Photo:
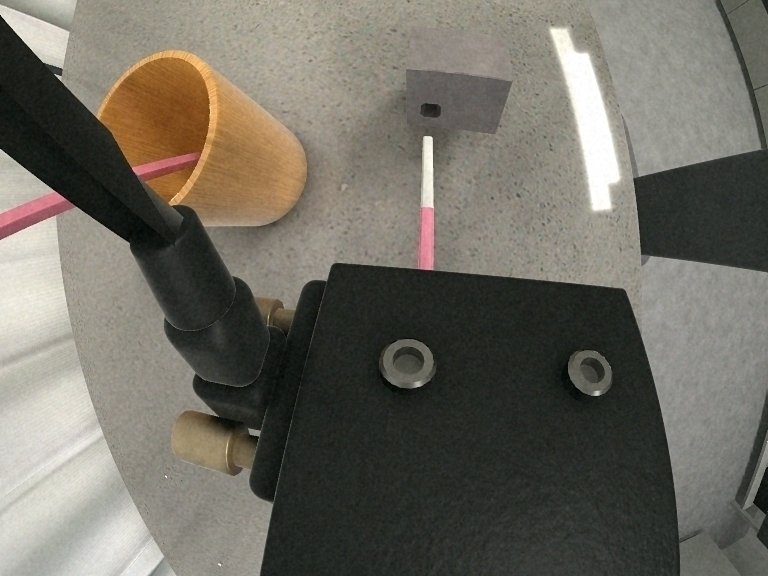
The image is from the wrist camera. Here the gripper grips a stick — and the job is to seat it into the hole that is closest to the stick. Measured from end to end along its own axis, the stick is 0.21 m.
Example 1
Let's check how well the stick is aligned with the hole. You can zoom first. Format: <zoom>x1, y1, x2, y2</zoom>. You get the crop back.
<zoom>370, 70, 490, 190</zoom>
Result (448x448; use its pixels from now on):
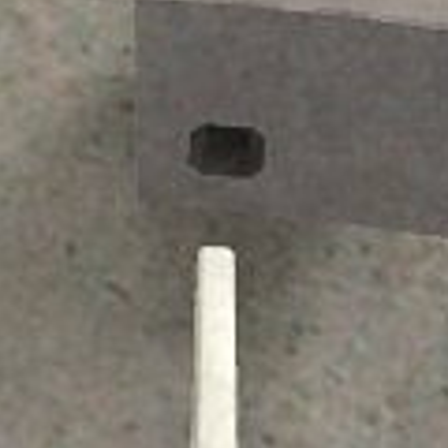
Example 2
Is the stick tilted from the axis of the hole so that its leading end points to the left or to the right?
left
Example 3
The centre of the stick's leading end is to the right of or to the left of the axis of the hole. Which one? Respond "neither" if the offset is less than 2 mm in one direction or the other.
neither
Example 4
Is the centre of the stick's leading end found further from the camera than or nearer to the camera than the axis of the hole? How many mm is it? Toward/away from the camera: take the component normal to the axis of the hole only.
5.6 mm nearer
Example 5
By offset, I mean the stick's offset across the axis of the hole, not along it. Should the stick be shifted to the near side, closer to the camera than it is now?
No
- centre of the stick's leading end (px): (215, 253)
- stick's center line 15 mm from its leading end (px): (214, 346)
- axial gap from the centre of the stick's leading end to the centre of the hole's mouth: 24.1 mm
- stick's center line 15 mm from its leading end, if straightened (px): (207, 345)
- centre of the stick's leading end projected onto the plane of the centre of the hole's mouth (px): (225, 125)
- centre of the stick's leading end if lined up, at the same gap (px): (215, 279)
